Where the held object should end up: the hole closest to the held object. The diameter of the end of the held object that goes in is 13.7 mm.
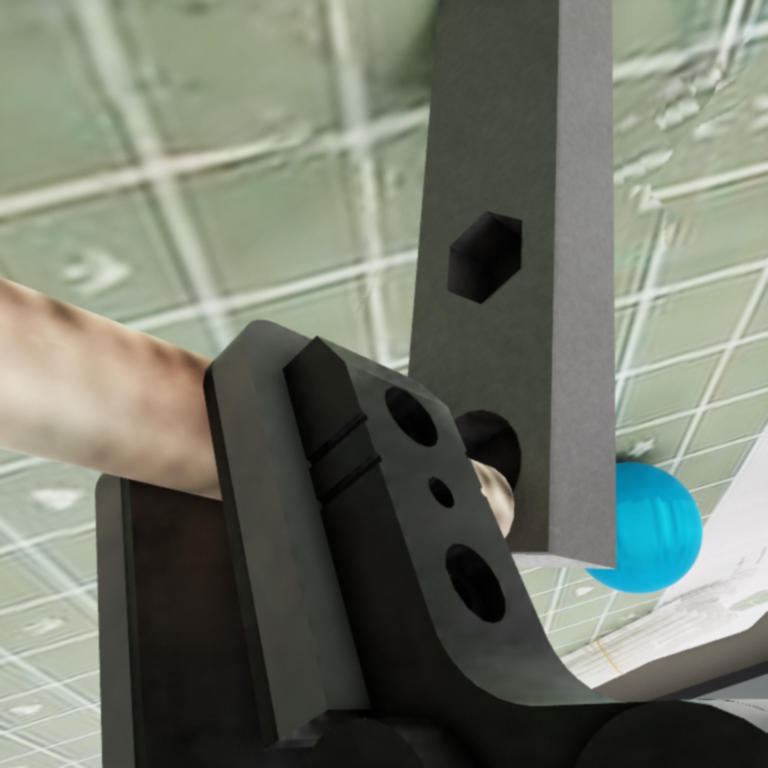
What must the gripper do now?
Move the held object 6.6 mm toward the top of the picture and 8.3 mm further from the camera. Then slide it straight in.
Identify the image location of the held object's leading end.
(477, 511)
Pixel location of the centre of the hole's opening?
(472, 465)
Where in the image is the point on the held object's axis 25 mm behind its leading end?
(358, 474)
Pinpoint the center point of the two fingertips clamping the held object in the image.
(257, 472)
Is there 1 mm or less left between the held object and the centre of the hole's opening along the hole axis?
no
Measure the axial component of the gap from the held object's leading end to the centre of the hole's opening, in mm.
6.1
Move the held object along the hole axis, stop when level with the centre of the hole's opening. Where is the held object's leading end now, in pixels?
(501, 518)
